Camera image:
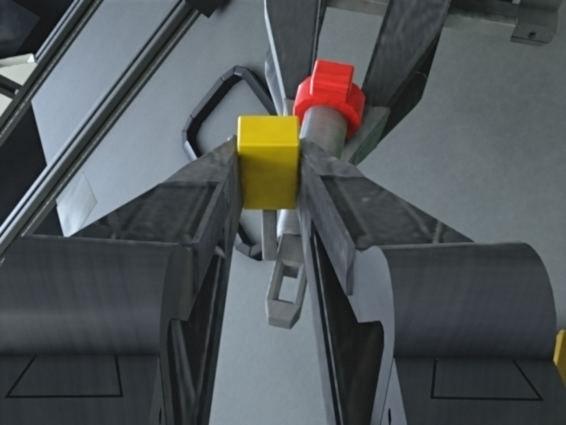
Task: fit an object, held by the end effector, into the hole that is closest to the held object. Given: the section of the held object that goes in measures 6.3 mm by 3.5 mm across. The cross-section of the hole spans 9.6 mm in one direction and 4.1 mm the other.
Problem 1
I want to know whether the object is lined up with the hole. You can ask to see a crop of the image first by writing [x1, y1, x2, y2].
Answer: [170, 160, 350, 340]
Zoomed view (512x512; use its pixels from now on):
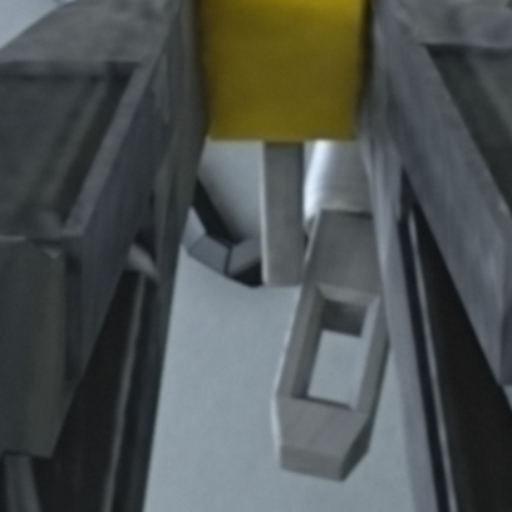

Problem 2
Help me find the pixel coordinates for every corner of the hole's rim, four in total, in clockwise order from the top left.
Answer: (322, 290), (372, 300), (349, 403), (298, 392)

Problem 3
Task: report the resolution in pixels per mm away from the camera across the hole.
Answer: 10.4

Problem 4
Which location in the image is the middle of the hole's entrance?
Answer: (335, 345)

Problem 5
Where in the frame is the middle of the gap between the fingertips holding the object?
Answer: (285, 33)

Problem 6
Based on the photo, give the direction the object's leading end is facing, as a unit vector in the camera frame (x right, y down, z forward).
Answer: [-0.01, 0.56, 0.83]

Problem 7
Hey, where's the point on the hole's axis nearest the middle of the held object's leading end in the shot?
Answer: (336, 338)

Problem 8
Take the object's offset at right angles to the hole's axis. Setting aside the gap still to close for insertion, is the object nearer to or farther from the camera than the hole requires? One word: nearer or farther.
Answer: farther

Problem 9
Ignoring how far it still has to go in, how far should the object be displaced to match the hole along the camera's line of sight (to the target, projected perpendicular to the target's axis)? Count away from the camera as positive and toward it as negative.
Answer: -6 mm

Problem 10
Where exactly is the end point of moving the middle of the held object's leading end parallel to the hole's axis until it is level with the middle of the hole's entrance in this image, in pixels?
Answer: (284, 278)

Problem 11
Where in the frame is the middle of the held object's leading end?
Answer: (284, 270)

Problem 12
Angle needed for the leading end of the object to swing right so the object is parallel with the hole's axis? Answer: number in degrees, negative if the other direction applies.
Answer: 0

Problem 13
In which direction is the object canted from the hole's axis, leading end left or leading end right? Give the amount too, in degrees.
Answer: 0 deg

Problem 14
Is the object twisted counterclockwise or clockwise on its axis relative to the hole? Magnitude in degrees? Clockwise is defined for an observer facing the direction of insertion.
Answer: Counterclockwise, 13 deg

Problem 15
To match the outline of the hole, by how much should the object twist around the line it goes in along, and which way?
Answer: Clockwise, 13°.

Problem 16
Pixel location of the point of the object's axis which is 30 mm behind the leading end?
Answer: (282, 69)
